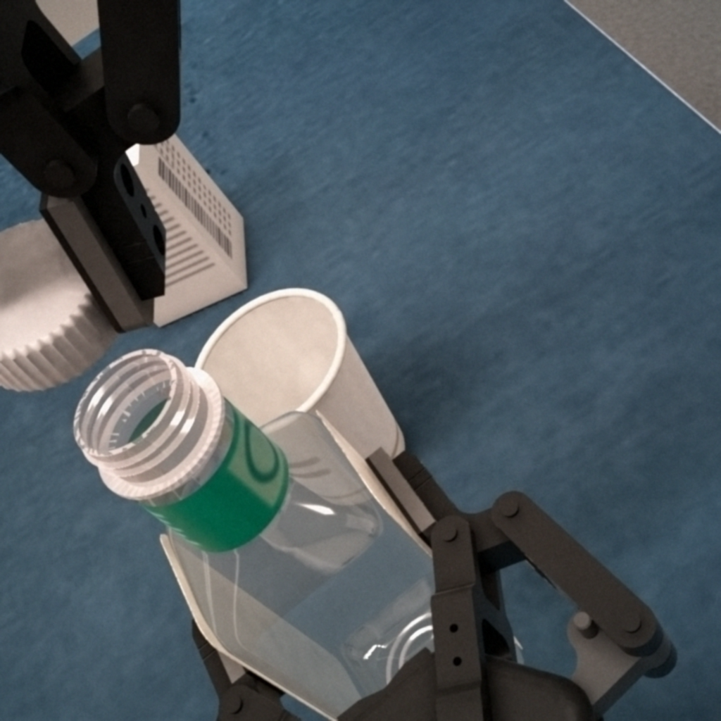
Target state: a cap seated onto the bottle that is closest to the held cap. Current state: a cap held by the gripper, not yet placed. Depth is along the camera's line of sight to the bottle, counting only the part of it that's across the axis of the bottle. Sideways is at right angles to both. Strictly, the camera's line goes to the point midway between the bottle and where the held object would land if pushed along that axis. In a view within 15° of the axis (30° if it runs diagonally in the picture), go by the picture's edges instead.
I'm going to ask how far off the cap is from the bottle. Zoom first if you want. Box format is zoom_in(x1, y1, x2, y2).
zoom_in(0, 170, 370, 540)
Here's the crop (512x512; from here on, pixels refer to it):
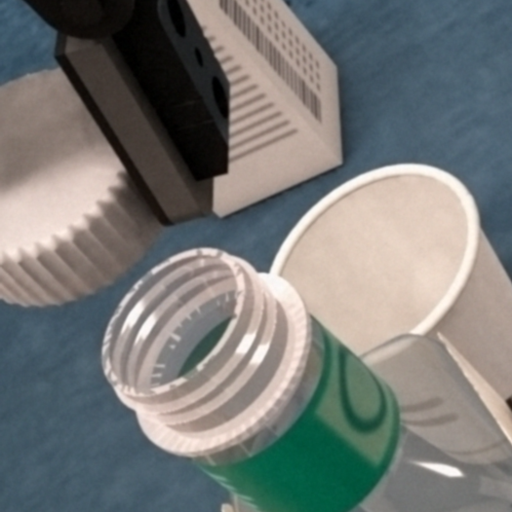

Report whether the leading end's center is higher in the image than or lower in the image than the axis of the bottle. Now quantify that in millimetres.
higher, 3.2 mm

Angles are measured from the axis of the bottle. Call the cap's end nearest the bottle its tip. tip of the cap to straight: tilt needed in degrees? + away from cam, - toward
-13°

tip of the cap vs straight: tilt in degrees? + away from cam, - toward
+13°

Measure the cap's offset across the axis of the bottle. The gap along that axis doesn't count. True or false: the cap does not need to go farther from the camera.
False

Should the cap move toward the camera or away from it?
away

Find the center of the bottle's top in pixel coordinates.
(171, 319)

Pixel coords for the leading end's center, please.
(71, 207)

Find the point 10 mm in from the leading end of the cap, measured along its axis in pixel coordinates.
(40, 171)

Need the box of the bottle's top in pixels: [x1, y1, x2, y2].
[101, 248, 244, 395]

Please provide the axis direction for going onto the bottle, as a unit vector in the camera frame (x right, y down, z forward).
[0.44, 0.54, 0.72]

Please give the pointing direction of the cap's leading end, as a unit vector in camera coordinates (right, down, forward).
[0.23, 0.52, 0.83]

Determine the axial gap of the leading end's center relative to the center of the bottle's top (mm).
31.6 mm

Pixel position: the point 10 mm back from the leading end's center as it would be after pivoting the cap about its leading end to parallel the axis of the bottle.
(28, 170)

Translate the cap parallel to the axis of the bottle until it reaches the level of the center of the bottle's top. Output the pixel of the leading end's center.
(190, 311)
